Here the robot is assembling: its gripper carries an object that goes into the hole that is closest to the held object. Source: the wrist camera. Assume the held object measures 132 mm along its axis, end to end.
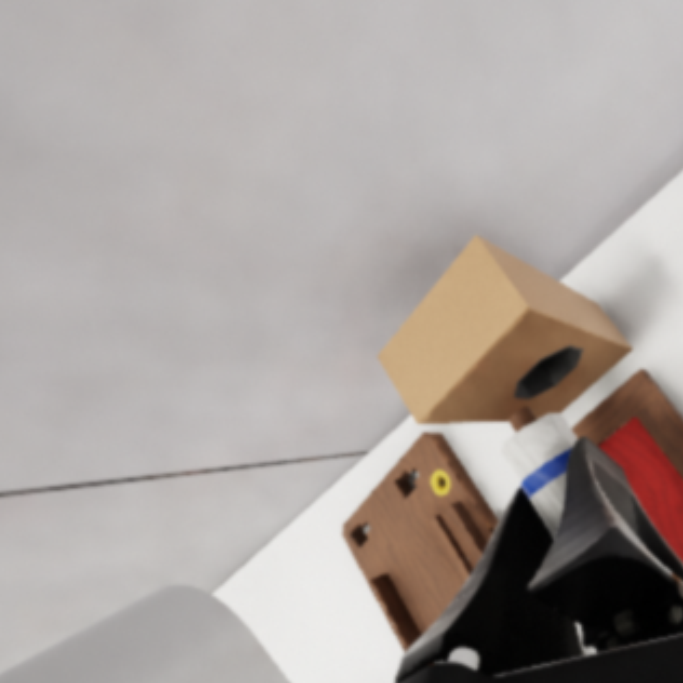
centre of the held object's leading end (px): (518, 413)
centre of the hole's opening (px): (548, 373)
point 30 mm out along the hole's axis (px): (595, 439)
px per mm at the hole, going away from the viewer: 1.0
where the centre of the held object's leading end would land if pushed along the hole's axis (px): (509, 400)
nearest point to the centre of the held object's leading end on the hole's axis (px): (558, 387)
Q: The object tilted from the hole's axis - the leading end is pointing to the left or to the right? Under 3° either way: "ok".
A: ok
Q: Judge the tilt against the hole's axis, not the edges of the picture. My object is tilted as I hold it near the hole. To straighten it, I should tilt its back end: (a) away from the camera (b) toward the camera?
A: b
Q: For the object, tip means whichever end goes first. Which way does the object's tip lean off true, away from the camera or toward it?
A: Toward
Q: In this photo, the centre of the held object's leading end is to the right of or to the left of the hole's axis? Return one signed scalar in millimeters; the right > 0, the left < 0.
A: -17.3
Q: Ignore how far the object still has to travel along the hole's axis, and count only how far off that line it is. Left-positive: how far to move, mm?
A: -17.3 mm
